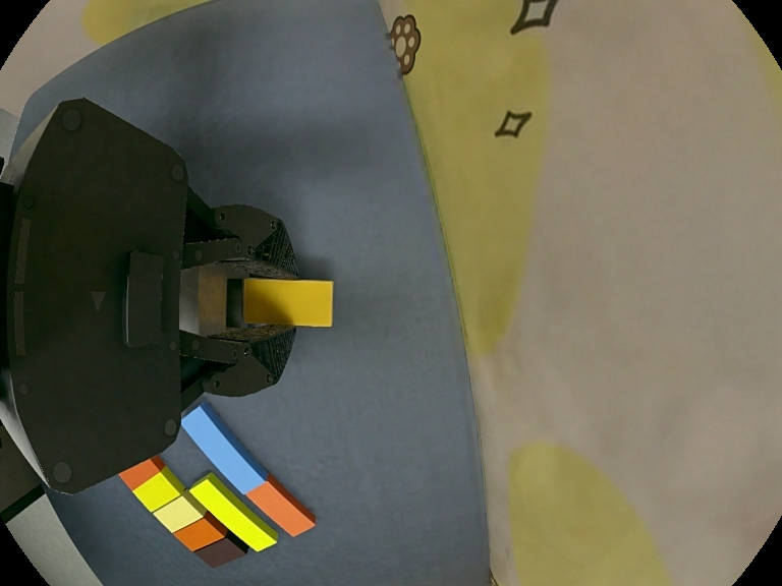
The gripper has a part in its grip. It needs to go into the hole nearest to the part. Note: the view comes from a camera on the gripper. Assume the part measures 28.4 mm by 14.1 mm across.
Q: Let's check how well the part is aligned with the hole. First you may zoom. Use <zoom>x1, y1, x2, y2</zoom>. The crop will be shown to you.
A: <zoom>210, 220, 370, 380</zoom>
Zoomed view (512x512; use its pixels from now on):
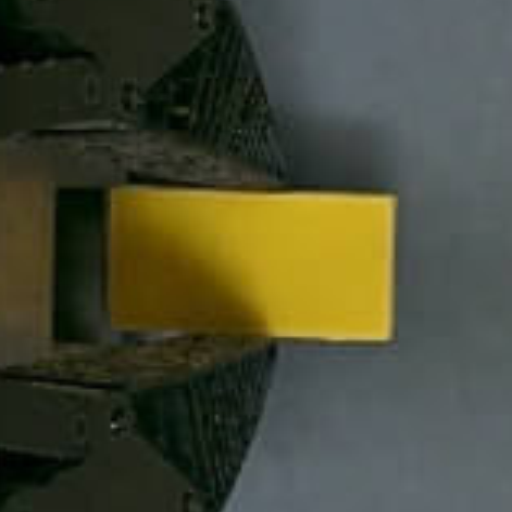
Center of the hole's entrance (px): (78, 267)
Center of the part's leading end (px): (118, 255)
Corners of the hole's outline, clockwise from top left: (57, 182), (105, 188), (100, 346), (52, 354)
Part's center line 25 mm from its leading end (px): (234, 260)
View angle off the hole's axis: 58 degrees
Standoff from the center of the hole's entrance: 6 mm
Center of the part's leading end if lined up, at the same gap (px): (103, 269)
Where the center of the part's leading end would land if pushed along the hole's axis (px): (93, 254)
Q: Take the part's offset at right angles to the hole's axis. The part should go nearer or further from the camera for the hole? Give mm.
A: Nearer, 6 mm.
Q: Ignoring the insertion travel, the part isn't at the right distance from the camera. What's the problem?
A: It's too far from the camera.
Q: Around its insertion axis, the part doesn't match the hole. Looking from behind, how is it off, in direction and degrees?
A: Counter-clockwise by 5°
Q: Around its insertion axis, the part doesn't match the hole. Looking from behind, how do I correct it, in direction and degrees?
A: Clockwise by 5°
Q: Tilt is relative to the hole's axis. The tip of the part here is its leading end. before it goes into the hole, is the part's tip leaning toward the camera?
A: yes
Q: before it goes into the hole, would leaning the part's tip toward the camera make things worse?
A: yes
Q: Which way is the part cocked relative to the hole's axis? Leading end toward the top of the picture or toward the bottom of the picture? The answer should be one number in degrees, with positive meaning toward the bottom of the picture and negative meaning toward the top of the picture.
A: 1
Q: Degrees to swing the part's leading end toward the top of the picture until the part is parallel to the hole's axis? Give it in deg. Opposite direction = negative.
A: 1
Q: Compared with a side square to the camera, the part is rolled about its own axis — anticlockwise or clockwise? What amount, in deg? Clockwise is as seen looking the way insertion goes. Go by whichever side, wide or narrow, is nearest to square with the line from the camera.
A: 6 degrees anticlockwise
